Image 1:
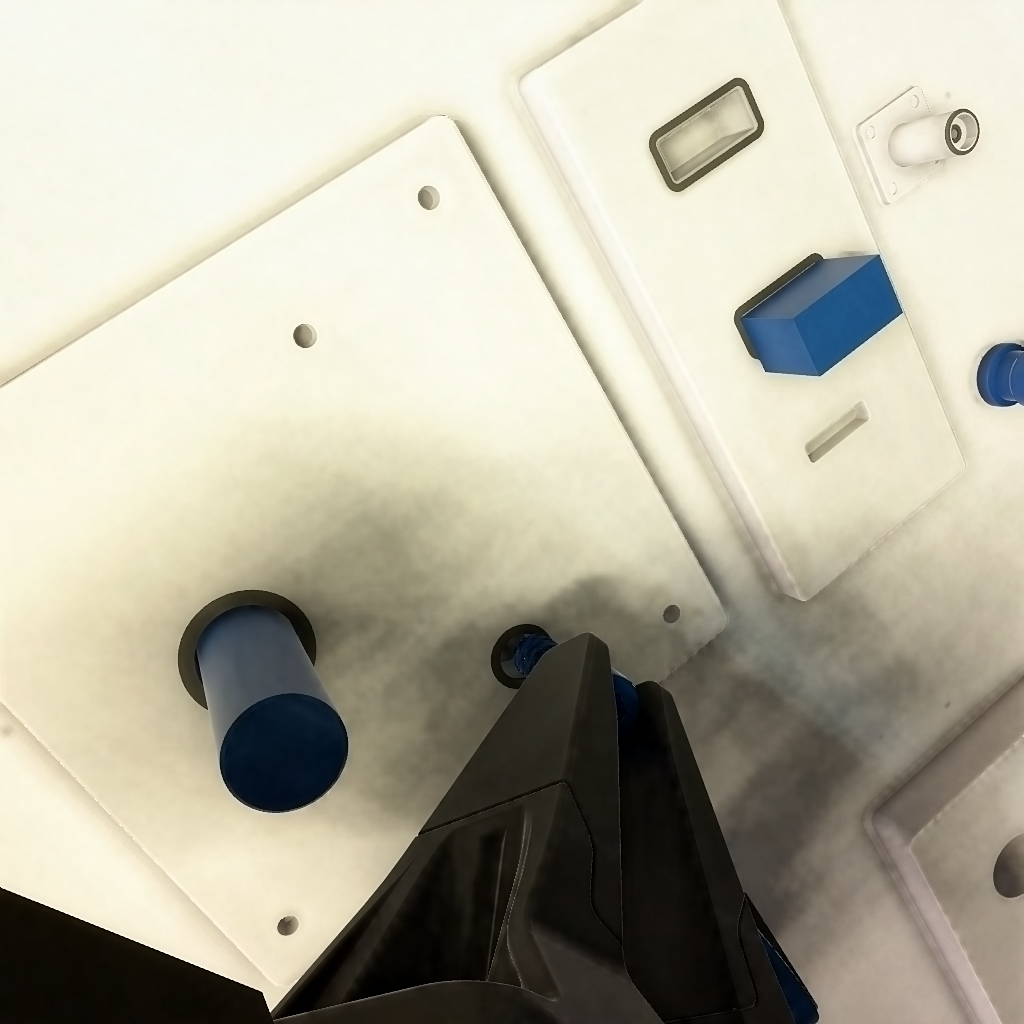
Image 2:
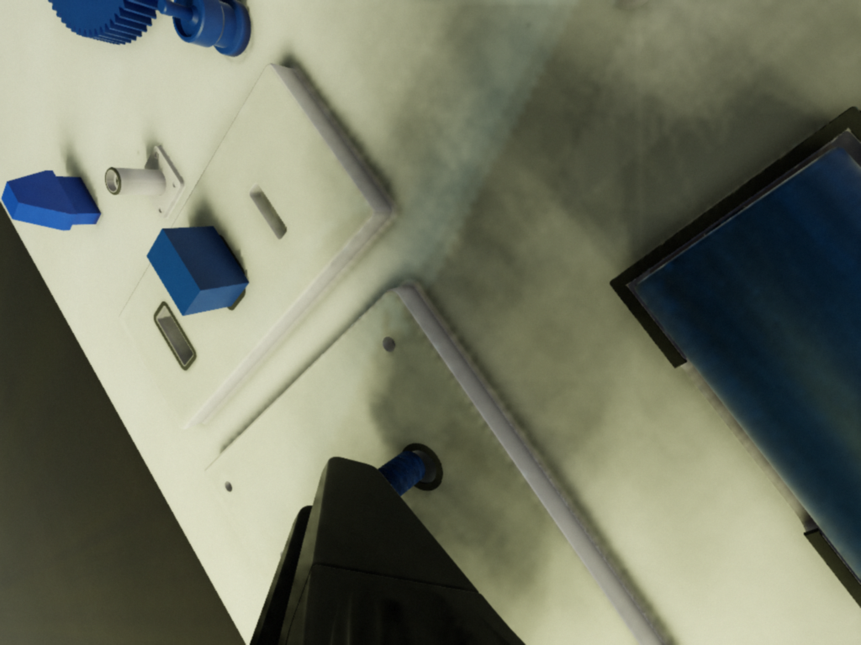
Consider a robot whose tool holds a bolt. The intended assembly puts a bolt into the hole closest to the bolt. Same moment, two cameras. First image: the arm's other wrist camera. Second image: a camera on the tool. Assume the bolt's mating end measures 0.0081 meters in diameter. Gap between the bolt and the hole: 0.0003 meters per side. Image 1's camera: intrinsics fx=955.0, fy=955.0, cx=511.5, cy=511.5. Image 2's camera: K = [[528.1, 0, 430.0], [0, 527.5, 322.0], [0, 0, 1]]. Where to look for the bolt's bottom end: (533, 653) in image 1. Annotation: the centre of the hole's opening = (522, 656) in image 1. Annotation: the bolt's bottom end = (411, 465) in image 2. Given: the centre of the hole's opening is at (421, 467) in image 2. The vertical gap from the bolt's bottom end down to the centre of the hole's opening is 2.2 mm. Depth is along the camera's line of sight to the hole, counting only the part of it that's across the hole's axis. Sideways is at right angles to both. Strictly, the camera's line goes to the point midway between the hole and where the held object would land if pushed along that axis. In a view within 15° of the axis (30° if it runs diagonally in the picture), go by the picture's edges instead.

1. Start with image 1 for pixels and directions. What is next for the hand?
Move the bolt 1.2 mm to the left and 1.2 mm toward the bottom of the picture. Then push it straight in.
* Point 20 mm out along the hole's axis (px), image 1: (568, 695)
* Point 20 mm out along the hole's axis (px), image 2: (372, 505)
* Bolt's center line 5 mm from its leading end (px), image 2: (400, 474)
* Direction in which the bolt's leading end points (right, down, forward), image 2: [0.52, -0.18, 0.84]
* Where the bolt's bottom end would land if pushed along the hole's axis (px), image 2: (416, 462)
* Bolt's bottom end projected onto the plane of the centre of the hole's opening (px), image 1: (528, 649)
